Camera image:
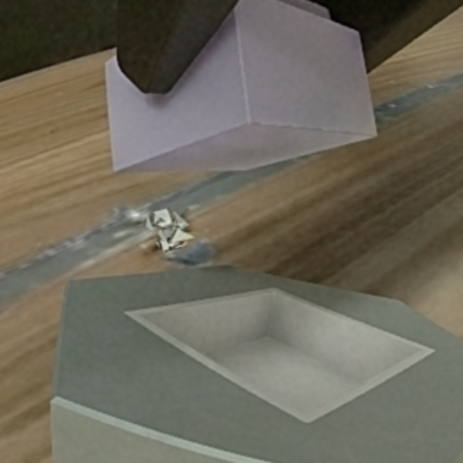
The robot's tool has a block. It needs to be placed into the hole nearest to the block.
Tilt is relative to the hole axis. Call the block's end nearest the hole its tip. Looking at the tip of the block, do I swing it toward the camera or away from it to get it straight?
Away

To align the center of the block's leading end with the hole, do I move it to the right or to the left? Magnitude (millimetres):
Right, 11 mm

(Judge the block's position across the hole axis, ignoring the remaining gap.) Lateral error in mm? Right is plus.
-11 mm

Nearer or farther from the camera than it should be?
farther

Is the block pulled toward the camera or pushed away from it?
pushed
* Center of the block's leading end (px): (246, 153)
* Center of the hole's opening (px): (285, 336)
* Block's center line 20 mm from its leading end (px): (232, 39)
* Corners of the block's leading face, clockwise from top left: (113, 173), (249, 124), (378, 136), (245, 170)
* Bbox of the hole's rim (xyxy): [138, 291, 422, 412]
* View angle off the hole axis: 68°
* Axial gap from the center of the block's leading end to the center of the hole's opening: 28 mm
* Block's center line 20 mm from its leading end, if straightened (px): (269, 33)
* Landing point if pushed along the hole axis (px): (221, 315)
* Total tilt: 21°
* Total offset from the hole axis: 12 mm
